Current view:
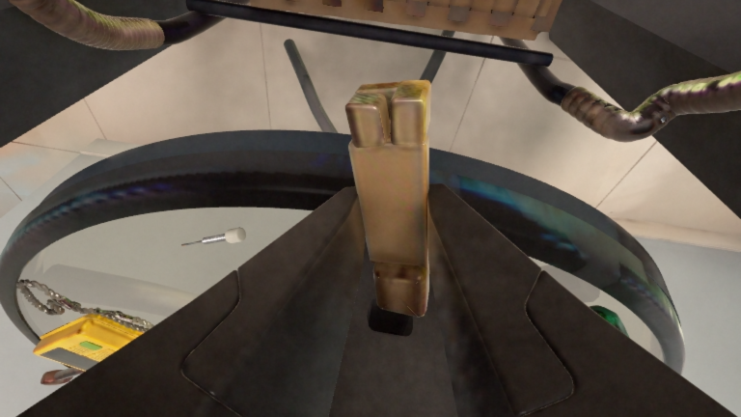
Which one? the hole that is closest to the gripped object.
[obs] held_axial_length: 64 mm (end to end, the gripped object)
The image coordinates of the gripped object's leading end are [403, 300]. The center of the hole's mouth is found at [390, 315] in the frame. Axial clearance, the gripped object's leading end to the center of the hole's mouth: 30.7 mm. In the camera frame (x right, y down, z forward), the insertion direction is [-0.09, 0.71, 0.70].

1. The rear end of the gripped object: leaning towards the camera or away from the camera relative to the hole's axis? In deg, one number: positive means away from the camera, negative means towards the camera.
1

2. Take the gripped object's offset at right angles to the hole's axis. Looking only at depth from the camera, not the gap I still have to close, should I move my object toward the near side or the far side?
Toward the far side.

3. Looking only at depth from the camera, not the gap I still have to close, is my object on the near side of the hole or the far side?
It's on the near side.

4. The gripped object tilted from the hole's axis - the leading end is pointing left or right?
right

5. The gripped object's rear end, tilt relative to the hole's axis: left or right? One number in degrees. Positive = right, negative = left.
-13

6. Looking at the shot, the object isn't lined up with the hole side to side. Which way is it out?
Right

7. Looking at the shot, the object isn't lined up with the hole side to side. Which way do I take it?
Left

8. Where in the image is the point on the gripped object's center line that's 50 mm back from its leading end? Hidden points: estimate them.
[391, 158]

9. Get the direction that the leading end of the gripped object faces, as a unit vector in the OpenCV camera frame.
[0.12, 0.76, 0.63]

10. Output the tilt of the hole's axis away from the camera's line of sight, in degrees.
28°

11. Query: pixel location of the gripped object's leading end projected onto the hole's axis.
[402, 271]

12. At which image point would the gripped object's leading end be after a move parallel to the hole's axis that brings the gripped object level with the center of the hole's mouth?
[390, 341]
